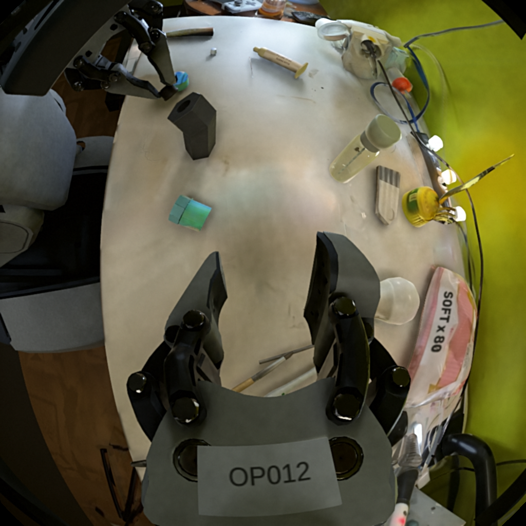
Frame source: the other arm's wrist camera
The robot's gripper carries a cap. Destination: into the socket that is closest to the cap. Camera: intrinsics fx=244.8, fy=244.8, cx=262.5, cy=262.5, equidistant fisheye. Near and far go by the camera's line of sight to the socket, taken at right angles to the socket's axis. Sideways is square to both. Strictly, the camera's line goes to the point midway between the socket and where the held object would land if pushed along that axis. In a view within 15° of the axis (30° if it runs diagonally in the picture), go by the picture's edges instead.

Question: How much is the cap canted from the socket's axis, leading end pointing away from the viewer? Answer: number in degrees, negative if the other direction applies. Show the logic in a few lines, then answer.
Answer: If it were straight, the cap would be seen about 72° from end-on
It's seen about 84° from end-on
Its rear end leans 84 - 72 = 12° away from the viewer, so its leading end points toward the viewer
Answer: -12
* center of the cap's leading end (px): (172, 95)
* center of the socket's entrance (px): (183, 106)
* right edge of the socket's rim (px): (190, 100)
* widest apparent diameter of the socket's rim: 18 px
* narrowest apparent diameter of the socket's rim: 6 px
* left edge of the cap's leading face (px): (165, 101)
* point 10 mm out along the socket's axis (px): (176, 99)
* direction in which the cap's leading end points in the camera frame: [0.51, 0.42, 0.75]
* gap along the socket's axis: 17.9 mm
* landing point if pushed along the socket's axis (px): (184, 107)
